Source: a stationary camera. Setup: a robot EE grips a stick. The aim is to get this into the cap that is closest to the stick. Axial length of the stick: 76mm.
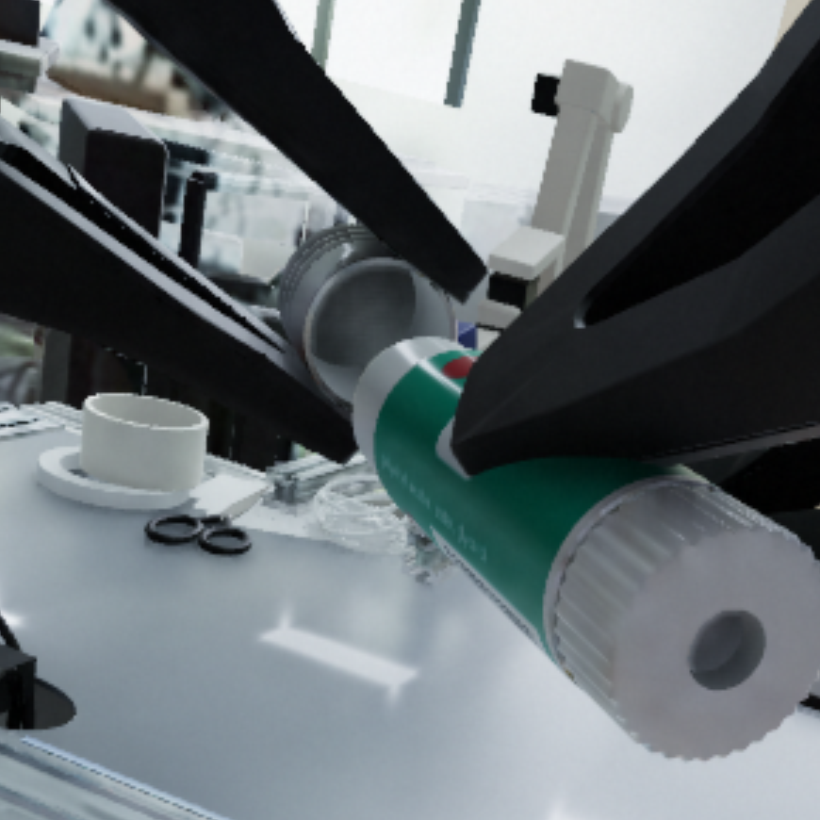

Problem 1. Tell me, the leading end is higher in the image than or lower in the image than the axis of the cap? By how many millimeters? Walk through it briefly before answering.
Leading end at [414, 406], cap at [381, 338]
Gap along the axis ≈ 14.8 mm
Pushed straight in, it lands at [387, 370]
Its miss has a component of 32.4 px toward the bottom of the picture
Scale that way ≈ 8.04 px/mm
Offset = 32.4 / 8.04 = 4.0 mm
So: 4.0 mm lower
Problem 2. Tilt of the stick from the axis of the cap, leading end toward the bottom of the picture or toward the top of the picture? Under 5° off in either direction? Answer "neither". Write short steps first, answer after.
Leading end at [414, 406]
50 mm back along its center line: [586, 540]
If it were straight, that would be at [546, 577]
The difference has a component of 30.9 px toward the top of the picture
At about 10.46 px/mm, that's 30.9 / 10.46 = 3.0 mm
Its tail end leans asin(3.0 / 50) = 3° that way, so its leading end points toward the bottom of the picture
So: neither
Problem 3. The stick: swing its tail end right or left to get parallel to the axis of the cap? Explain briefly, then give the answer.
Leading end at [414, 406]
50 mm back along its center line: [586, 540]
If it were straight, that would be at [546, 577]
The difference has a component of 41.3 px right
At about 10.81 px/mm, that's 41.3 / 10.81 = 3.8 mm
Its tail end leans asin(3.8 / 50) = 4° that way, so its leading end points left
So: Left
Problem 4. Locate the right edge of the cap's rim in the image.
[450, 332]
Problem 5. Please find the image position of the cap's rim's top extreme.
[377, 263]
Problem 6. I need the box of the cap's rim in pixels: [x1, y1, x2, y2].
[310, 264, 450, 408]
